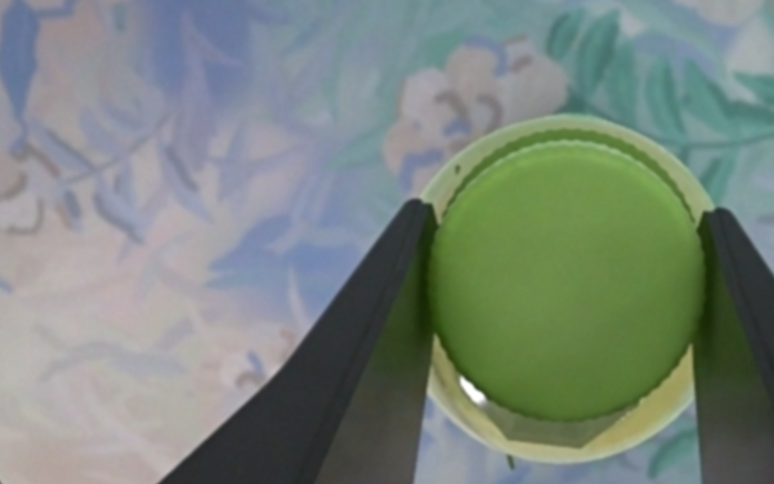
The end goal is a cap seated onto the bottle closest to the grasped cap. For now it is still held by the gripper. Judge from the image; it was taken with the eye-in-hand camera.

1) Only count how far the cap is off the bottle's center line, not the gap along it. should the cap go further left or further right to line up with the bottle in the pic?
further left
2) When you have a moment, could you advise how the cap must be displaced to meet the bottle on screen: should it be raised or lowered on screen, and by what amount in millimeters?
Lowered, 15 mm
